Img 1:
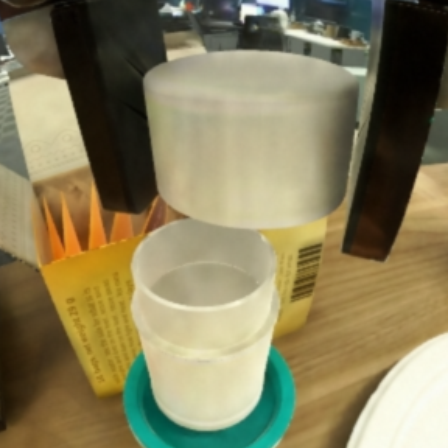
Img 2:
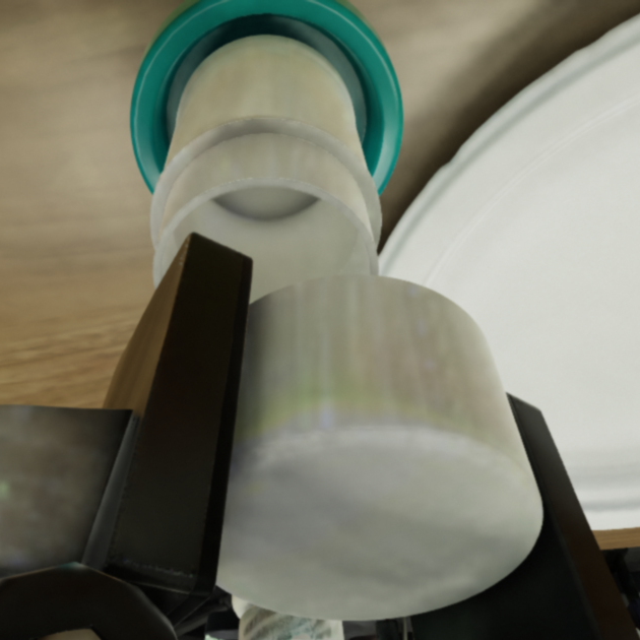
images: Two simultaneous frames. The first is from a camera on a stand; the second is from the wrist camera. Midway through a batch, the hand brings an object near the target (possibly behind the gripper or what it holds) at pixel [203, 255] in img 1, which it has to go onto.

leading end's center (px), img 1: [251, 176]
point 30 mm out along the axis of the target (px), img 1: [193, 112]
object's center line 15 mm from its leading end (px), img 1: [251, 94]
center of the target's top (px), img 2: [264, 283]
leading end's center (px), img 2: [342, 393]
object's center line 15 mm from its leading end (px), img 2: [352, 505]
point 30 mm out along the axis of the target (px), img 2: [261, 467]
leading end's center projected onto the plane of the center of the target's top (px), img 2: [332, 296]
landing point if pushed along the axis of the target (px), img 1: [249, 255]
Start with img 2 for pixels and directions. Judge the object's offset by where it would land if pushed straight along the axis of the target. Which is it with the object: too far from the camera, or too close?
Too far from the camera, 2.7 mm.
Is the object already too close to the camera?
No
